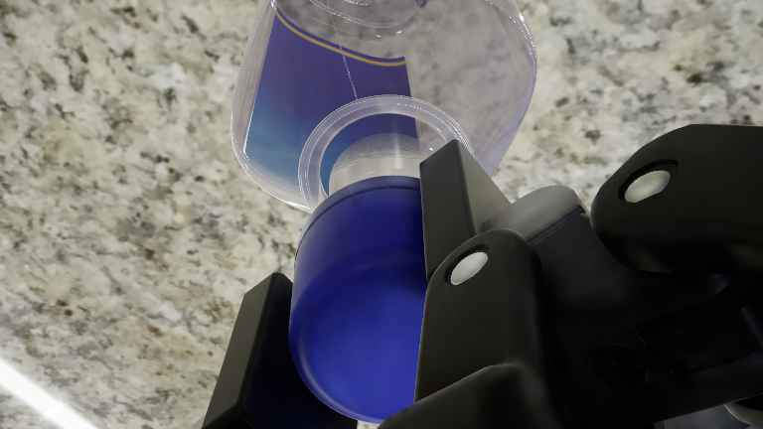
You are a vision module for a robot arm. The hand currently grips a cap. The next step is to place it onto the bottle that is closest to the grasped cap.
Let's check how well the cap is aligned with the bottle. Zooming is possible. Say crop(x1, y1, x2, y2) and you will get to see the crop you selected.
crop(270, 69, 630, 429)
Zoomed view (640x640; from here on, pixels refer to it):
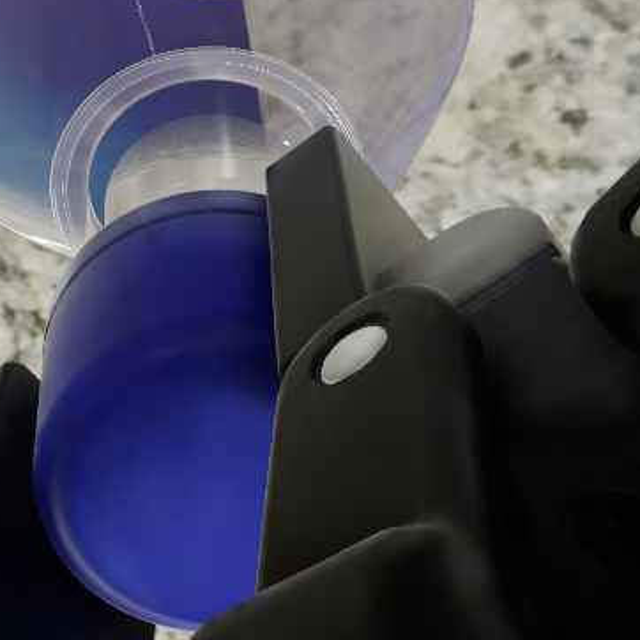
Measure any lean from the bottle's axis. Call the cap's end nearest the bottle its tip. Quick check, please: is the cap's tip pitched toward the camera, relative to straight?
No
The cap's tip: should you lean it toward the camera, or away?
toward
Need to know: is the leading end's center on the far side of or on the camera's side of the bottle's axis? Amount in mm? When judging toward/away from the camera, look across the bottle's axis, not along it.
0 mm
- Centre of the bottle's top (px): (216, 294)
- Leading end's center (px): (216, 341)
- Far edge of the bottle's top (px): (225, 400)
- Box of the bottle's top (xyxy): [82, 177, 350, 399]
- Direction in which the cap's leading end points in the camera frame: [-0.03, -0.47, 0.88]
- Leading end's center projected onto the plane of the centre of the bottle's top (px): (212, 296)
